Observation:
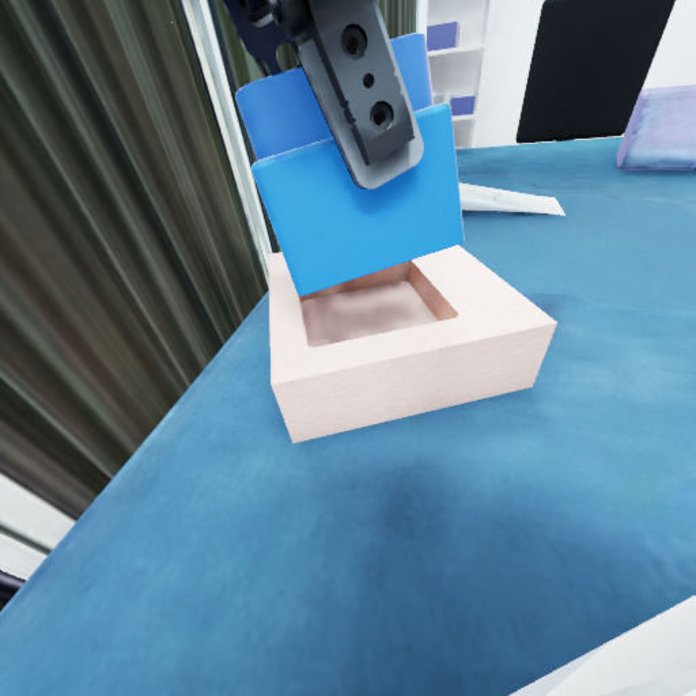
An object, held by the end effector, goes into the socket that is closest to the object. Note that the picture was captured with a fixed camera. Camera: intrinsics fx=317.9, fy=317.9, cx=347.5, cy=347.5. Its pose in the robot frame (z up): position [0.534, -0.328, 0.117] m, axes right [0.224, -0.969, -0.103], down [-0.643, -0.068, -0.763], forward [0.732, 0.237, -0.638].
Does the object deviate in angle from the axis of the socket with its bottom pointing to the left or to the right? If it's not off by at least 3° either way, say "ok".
Right

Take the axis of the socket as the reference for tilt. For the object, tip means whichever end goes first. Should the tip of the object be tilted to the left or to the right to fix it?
The tip should be tilted to the left.

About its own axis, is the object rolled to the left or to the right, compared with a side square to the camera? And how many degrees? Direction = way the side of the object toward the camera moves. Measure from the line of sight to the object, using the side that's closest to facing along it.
10° right

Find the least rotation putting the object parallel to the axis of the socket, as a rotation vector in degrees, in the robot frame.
[12, -9, 0]

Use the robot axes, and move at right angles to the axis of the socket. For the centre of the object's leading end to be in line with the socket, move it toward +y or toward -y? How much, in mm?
0.3 mm +y

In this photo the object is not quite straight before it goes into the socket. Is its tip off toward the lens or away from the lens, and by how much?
Toward the lens, 11°

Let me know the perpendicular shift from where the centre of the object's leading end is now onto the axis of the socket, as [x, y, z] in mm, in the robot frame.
[-0.1, 0.3, 0.0]

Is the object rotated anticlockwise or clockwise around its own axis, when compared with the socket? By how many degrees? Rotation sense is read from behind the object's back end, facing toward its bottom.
1° anticlockwise

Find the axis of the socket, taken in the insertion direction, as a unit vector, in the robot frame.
[0.00, 0.00, -1.00]
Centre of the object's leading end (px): [364, 254]
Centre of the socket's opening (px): [366, 293]
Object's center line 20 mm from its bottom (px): [352, 207]
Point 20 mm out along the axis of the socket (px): [363, 254]
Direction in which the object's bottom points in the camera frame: [0.27, 0.85, 0.46]
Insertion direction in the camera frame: [0.10, 0.76, 0.64]
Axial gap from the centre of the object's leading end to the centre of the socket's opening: 20.0 mm
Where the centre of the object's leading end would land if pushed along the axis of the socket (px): [367, 293]
